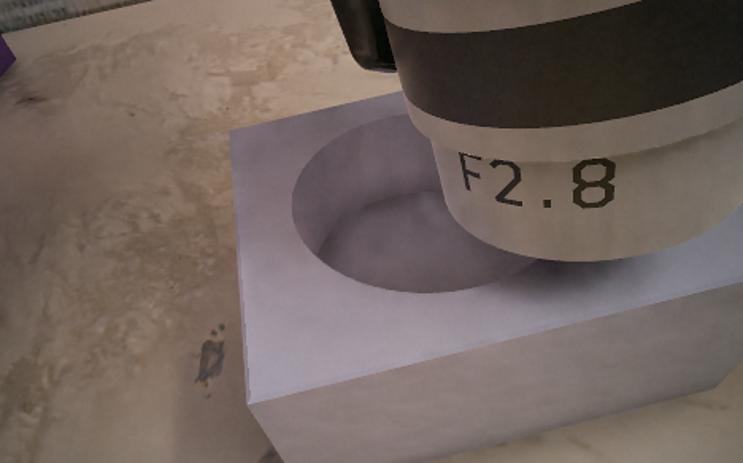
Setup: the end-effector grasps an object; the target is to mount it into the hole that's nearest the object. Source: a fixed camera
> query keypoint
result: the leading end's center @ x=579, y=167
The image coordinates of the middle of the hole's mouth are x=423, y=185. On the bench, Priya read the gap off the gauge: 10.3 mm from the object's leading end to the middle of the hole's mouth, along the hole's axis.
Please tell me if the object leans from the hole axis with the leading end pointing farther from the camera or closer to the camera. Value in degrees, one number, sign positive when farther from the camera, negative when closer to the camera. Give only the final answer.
-2
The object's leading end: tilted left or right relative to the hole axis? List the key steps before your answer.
Leading end at x=579, y=167
20 mm back along its center line: x=578, y=62
If it were straight, that would be at x=610, y=62
The difference has a component of 31.6 px left
At about 7.21 px/mm, that's 31.6 / 7.21 = 4.4 mm
Its top leans asin(4.4 / 20) = 13° that way, so its leading end points right
=> Right
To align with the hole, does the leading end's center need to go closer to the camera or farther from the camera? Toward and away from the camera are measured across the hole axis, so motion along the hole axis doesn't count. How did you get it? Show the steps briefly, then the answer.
Leading end at x=579, y=167, hole at x=423, y=185
Gap along the axis ≈ 10.3 mm
Pushed straight in, it lands at x=566, y=208
Its miss has a component of 10.5 px closer to the camera
Scale that way ≈ 3.16 px/mm
Offset = 10.5 / 3.16 = 3.3 mm
=> Farther
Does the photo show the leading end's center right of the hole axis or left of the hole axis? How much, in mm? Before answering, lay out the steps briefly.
Leading end at x=579, y=167, hole at x=423, y=185
Gap along the axis ≈ 10.3 mm
Pushed straight in, it lands at x=566, y=208
Its miss has a component of 144.8 px right
Scale that way ≈ 4.98 px/mm
Offset = 144.8 / 4.98 = 29.1 mm
=> Right, 29.1 mm
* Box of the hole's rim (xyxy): [291, 111, 570, 292]
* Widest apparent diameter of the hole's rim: 278 px
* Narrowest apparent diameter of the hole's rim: 181 px
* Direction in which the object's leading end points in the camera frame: [0.33, 0.71, 0.62]
